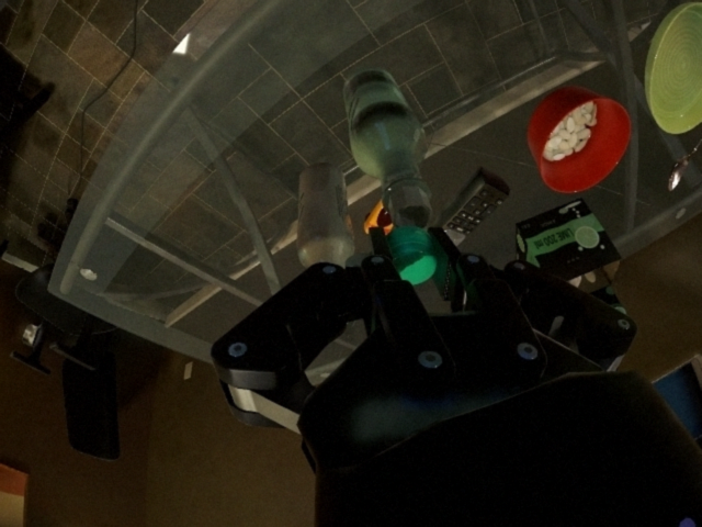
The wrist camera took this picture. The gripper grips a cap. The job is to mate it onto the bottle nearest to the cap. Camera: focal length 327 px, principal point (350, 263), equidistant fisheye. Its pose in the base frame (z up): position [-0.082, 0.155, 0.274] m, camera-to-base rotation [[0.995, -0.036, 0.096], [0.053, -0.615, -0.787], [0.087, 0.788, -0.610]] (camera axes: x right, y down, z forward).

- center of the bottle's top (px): (412, 218)
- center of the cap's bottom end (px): (406, 244)
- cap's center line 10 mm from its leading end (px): (409, 259)
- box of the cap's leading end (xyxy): [380, 225, 431, 262]
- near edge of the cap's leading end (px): (400, 226)
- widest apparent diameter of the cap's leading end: 52 px
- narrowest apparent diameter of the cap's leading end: 36 px
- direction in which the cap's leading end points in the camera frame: [-0.02, -0.75, 0.66]
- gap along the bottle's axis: 7.4 mm
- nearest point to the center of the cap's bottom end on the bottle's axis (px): (416, 229)
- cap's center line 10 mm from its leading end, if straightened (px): (410, 260)

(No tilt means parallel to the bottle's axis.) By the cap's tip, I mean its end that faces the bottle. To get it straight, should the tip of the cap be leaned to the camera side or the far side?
Lean it 5° to the camera side.

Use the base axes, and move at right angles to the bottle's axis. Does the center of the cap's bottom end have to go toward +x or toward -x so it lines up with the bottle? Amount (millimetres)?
+x, 2.8 mm

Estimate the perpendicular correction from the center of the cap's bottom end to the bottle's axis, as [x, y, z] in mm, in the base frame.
[2.8, 11.2, 0.0]

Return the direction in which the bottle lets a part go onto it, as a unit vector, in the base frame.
[0.00, 0.00, -1.00]

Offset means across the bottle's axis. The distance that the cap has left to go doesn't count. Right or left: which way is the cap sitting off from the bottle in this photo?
left

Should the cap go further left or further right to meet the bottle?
right

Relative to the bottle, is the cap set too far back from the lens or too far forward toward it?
Too far back from the lens, 9.4 mm.

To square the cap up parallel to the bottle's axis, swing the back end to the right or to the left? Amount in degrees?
right, 2°
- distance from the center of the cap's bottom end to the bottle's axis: 11.6 mm
